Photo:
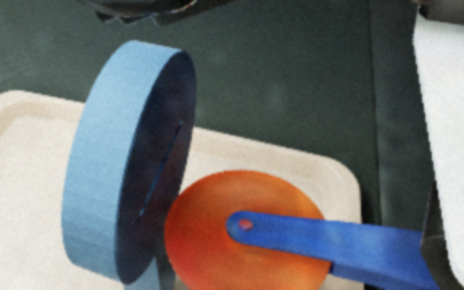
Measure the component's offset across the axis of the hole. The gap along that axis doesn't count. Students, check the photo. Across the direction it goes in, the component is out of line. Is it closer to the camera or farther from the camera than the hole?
Farther
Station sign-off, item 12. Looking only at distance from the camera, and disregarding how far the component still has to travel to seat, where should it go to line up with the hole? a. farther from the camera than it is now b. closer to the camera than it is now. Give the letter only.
b
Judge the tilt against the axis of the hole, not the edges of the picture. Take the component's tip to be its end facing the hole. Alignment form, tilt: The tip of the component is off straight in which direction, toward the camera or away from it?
The tip is off straight by 2° away from the camera.
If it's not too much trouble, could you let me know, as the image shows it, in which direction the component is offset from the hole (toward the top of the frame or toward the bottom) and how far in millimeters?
Toward the bottom of the frame, 16.1 mm
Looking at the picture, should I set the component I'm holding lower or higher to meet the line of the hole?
higher
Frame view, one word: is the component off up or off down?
down
